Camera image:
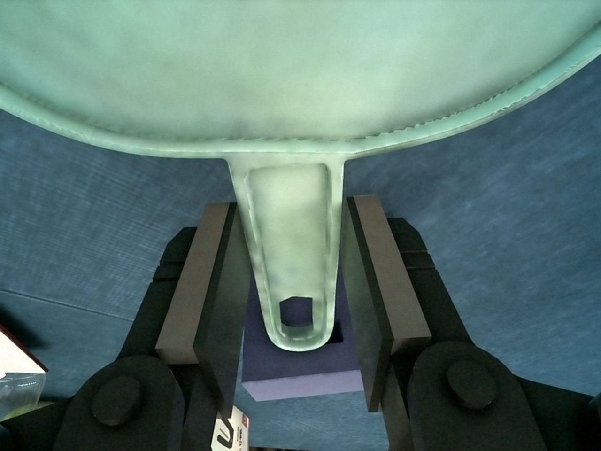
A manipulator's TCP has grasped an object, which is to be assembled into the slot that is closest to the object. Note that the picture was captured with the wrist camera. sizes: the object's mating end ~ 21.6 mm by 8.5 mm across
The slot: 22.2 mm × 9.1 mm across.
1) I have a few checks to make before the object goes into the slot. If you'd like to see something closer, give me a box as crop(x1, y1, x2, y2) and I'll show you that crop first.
crop(190, 180, 400, 390)
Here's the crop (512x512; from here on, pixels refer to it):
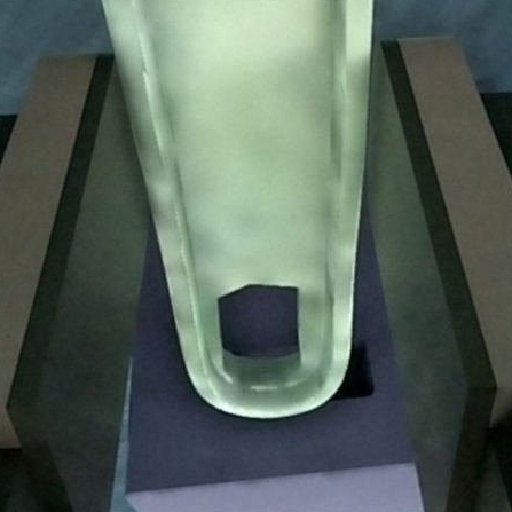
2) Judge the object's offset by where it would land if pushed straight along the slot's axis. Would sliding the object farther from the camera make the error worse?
No
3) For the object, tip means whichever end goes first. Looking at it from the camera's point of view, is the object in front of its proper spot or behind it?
front
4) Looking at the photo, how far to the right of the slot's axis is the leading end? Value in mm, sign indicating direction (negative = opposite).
-4.5
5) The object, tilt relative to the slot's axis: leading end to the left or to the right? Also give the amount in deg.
6.3 degrees left
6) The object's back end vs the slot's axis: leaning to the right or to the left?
Right
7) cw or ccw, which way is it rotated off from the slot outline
cw
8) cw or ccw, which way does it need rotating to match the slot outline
ccw
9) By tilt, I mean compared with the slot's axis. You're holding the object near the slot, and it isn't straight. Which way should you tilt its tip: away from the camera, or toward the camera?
away
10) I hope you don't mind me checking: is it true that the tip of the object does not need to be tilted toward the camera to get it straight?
Yes
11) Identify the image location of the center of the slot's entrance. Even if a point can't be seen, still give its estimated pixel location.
(296, 374)
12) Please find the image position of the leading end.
(270, 393)
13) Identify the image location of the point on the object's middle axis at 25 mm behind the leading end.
(261, 295)
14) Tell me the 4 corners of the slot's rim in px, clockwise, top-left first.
(223, 354), (366, 337), (375, 395), (224, 412)
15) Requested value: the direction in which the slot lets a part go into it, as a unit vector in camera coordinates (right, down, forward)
[0.14, 0.65, 0.75]
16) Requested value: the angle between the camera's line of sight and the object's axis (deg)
27.4
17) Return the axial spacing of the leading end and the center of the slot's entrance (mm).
2.1
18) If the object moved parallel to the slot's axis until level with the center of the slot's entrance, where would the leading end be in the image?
(272, 398)
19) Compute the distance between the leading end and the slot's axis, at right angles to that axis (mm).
5.1
